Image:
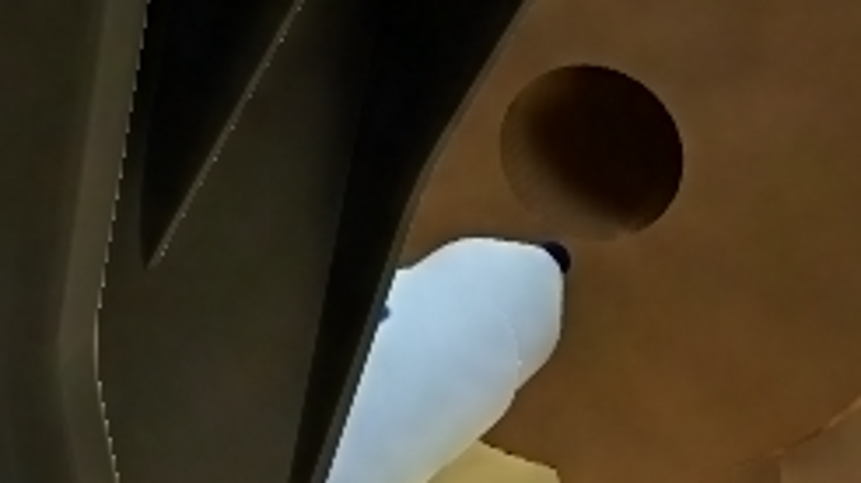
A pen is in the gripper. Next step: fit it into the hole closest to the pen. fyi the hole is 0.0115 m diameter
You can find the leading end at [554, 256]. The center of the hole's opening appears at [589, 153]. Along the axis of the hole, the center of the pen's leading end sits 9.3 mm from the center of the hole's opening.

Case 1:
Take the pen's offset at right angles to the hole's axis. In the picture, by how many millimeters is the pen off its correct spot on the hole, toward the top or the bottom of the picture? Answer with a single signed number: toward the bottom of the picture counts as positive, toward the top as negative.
+3.6 mm
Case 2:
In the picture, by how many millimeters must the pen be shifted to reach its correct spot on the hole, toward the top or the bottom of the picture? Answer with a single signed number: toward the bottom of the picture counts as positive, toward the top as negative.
-3.6 mm
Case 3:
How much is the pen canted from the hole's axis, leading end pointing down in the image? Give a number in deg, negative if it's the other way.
4
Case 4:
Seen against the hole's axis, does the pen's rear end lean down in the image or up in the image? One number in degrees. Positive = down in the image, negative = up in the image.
-4
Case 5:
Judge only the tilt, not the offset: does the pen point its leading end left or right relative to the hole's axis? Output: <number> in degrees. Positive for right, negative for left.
-1
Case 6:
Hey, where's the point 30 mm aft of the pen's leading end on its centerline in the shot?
[378, 395]
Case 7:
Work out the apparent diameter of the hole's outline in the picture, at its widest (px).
189 px
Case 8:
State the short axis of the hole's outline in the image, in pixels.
170 px
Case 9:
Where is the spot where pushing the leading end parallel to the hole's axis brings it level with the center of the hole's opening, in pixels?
[605, 212]
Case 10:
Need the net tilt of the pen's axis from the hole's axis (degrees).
4 degrees
